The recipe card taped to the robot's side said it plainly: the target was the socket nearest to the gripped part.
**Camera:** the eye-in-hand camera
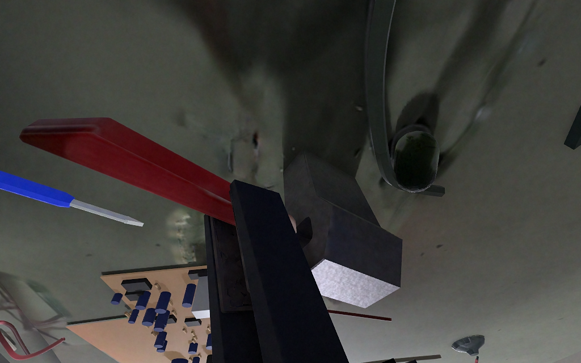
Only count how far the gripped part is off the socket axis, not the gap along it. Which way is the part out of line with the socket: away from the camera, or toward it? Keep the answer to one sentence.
It is out of line away from the camera.
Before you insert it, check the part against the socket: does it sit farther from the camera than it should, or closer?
Farther
